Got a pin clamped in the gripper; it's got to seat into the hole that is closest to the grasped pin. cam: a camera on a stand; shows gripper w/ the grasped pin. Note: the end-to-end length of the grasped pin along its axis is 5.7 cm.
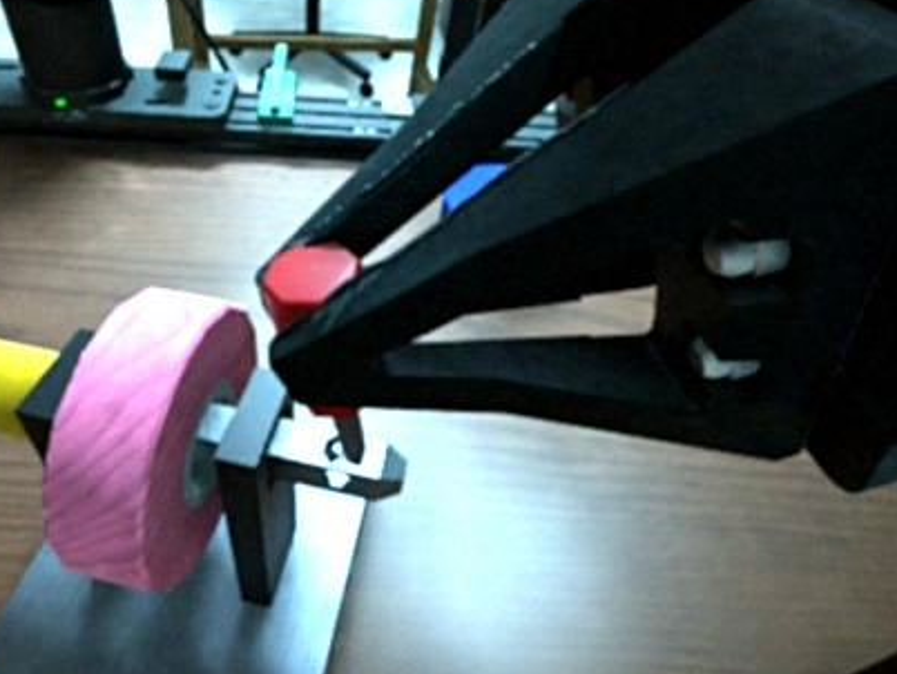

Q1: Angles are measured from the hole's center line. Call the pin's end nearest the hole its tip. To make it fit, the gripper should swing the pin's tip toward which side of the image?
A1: Left

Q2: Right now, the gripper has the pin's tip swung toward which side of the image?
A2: Right

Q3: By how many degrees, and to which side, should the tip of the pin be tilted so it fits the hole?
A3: 11° to the left

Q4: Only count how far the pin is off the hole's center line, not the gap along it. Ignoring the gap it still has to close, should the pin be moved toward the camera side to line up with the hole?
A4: No

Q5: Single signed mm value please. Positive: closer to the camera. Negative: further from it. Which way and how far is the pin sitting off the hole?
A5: 8

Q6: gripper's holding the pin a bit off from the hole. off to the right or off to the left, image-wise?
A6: to the right

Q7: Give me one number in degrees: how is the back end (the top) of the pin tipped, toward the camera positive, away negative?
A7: +2°

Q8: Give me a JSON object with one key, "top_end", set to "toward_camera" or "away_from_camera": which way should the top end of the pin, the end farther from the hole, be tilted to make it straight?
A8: {"top_end": "away_from_camera"}

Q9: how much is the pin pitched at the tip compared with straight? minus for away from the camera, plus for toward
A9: -2°
